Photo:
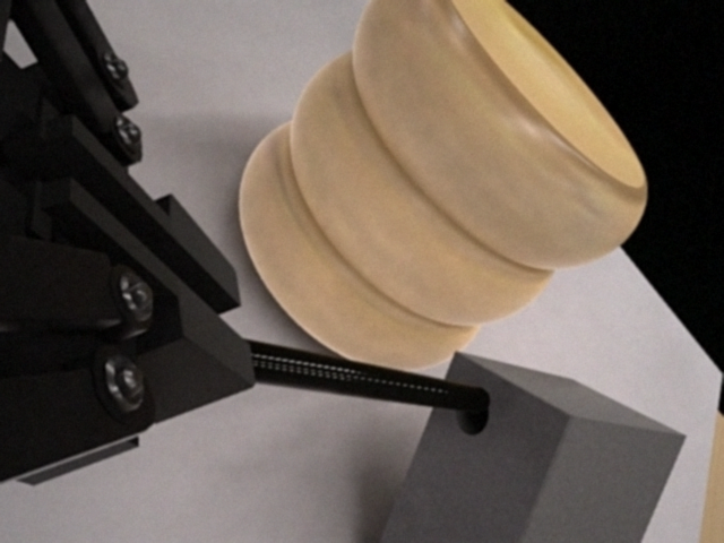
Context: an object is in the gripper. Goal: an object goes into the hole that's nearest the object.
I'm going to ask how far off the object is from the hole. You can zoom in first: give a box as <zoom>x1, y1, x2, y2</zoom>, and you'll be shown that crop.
<zoom>400, 300, 560, 460</zoom>
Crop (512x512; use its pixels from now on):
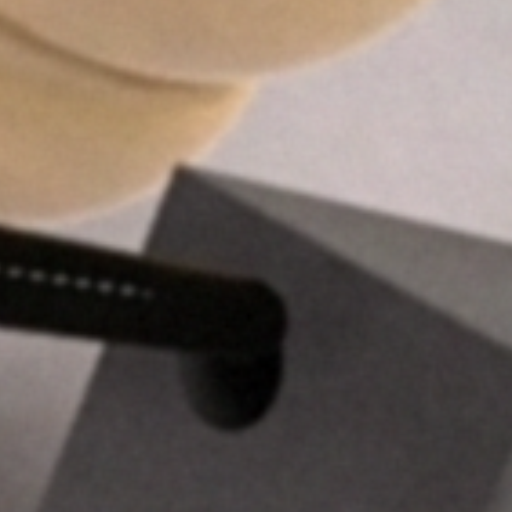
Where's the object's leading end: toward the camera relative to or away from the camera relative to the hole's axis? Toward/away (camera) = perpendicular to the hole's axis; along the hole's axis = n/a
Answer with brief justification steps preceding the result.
Leading end at (272, 322), hole at (229, 363)
Gap along the axis ≈ 3.8 mm
Pushed straight in, it lands at (306, 328)
Its miss has a component of 72.4 px toward the camera
Scale that way ≈ 11.24 px/mm
Offset = 72.4 / 11.24 = 6.4 mm
Final answer: Toward
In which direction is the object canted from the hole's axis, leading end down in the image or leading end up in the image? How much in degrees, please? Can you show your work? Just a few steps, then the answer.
Leading end at (272, 322)
20 mm back along its center line: (72, 289)
If it were straight, that would be at (69, 287)
The difference has a component of 1.3 px down in the image
At about 16.16 px/mm, that's 1.3 / 16.16 = 0.1 mm
Its tail end leans asin(0.1 / 20) = 0° that way
Final answer: 0°
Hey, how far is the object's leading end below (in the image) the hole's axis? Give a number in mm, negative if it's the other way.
-3.3
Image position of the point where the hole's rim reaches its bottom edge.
(221, 431)
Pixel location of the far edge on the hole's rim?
(179, 355)
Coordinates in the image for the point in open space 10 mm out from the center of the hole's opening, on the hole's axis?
(136, 349)
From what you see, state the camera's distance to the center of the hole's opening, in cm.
14.4 cm
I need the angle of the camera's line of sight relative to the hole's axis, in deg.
40°
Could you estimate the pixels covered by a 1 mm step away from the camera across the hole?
10.9
